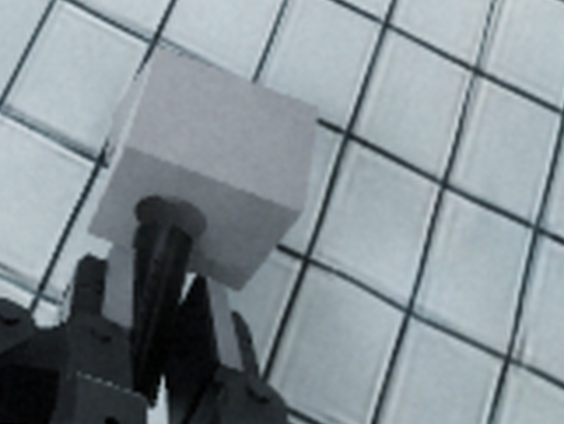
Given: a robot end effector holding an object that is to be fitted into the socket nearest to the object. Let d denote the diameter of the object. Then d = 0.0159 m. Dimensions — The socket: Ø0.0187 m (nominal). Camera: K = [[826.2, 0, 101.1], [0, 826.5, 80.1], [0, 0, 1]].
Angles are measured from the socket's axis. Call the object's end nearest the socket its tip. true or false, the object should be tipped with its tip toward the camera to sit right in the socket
false
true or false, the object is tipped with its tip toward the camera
true
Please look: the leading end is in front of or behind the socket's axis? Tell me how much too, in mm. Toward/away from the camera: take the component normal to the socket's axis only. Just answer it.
6 mm behind
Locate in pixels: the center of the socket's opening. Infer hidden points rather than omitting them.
(170, 218)
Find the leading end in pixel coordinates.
(164, 237)
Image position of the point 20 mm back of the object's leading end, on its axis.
(145, 309)
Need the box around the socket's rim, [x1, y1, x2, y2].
[134, 194, 207, 240]
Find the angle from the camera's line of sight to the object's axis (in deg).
62
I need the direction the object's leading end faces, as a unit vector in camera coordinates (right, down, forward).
[0.27, -0.76, 0.60]
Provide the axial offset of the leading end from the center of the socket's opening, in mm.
2
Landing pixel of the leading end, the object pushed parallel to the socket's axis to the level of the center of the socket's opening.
(165, 231)
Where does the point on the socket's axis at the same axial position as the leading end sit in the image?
(168, 224)
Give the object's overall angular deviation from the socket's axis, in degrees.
6
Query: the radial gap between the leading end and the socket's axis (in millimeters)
6
